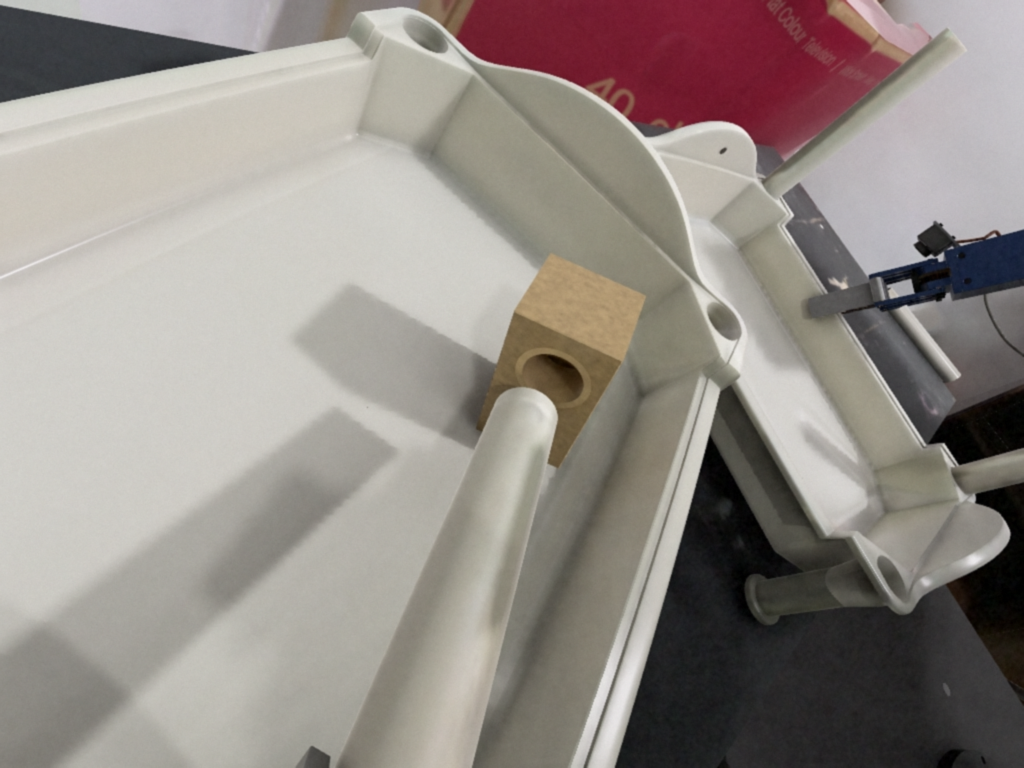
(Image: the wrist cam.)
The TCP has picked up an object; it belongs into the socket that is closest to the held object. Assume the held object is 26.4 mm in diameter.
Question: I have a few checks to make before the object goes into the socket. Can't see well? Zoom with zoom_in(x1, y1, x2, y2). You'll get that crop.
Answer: zoom_in(240, 290, 660, 710)
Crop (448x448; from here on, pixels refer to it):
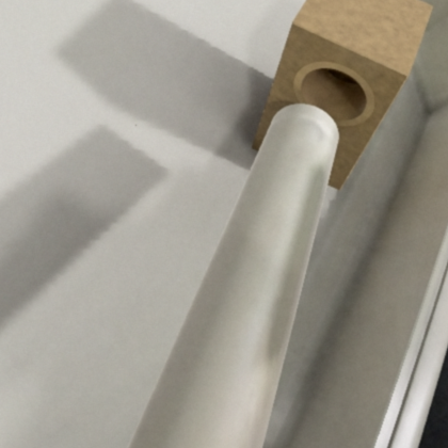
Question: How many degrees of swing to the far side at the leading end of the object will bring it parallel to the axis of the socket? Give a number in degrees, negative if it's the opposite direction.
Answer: -15
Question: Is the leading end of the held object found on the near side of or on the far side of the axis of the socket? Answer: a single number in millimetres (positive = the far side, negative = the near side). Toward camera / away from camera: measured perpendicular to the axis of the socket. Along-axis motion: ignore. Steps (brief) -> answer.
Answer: Leading end at (304, 132), socket at (333, 95)
Gap along the axis ≈ 18.9 mm
Pushed straight in, it lands at (320, 100)
Its miss has a component of 9.9 px to the far side
Scale that way ≈ 1.72 px/mm
Offset = 9.9 / 1.72 = 5.8 mm
Final answer: +5.8
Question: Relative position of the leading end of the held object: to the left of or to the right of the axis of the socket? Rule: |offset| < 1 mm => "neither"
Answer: left
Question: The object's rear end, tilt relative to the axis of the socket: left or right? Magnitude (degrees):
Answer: 5° right
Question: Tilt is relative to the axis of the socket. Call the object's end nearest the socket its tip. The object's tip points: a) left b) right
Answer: a
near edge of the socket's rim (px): (344, 72)
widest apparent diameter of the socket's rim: 69 px
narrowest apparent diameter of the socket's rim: 48 px
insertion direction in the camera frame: [0.36, -0.66, 0.66]
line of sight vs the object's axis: 36°
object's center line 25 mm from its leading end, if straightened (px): (280, 182)
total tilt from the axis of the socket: 15°
